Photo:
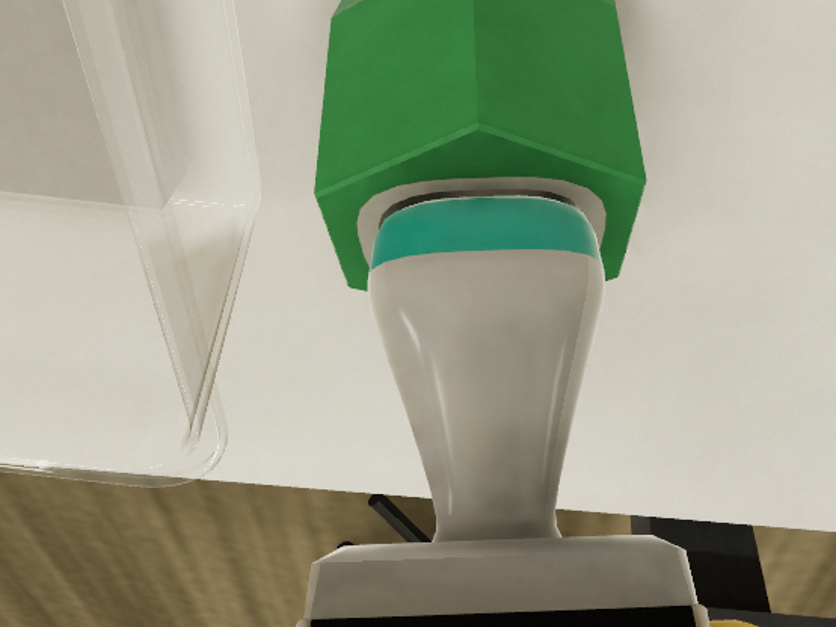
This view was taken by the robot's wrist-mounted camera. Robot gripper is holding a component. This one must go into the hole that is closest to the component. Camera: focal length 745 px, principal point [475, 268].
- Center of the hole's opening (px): [481, 241]
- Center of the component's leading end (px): [483, 222]
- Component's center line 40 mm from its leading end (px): [497, 570]
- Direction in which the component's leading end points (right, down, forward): [-0.03, -0.93, 0.38]
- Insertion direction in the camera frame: [-0.03, -0.87, 0.50]
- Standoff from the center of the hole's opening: 5 mm
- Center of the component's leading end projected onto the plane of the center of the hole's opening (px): [481, 190]
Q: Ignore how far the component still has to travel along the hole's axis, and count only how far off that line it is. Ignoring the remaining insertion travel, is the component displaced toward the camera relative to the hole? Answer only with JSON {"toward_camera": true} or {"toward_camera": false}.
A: {"toward_camera": true}
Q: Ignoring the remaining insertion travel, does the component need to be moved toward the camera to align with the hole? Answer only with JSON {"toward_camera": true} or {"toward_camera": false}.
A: {"toward_camera": false}
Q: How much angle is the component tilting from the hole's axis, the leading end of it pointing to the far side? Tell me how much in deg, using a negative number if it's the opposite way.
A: -8
